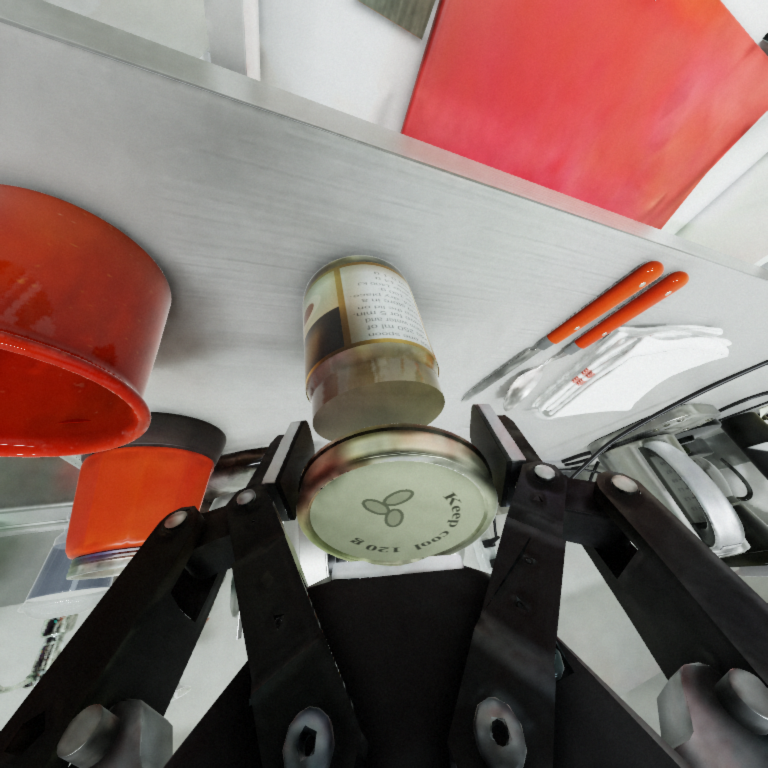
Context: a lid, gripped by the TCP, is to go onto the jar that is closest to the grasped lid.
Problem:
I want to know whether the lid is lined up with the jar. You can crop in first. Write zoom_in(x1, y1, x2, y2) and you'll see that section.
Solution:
zoom_in(240, 280, 540, 580)
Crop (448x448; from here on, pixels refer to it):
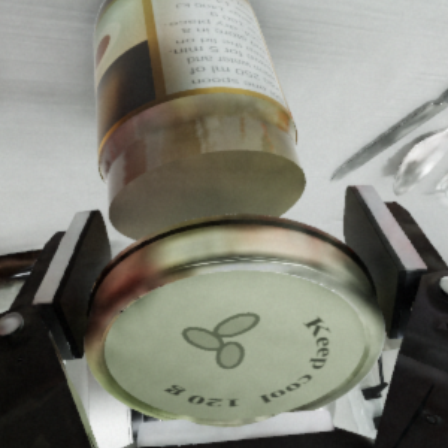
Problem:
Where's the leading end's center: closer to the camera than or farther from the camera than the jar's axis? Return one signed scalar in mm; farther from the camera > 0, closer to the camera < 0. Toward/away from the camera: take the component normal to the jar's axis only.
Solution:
-12
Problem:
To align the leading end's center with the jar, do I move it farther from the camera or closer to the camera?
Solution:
farther
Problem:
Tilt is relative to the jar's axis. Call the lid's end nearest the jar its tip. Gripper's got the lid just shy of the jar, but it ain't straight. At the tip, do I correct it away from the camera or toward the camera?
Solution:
Toward
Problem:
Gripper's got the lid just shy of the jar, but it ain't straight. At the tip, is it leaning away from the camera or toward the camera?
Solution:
Away
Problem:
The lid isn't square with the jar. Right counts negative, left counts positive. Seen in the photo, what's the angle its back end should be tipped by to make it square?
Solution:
-6°
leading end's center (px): [232, 319]
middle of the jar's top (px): [209, 206]
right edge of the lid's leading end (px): [374, 302]
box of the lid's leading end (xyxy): [88, 213, 374, 391]
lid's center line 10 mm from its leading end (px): [235, 354]
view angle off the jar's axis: 64°
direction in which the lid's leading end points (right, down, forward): [-0.03, -0.55, 0.83]
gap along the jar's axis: 39 mm
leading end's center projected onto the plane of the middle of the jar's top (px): [207, 190]
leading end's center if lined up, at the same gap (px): [233, 327]
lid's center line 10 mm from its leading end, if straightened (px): [240, 359]
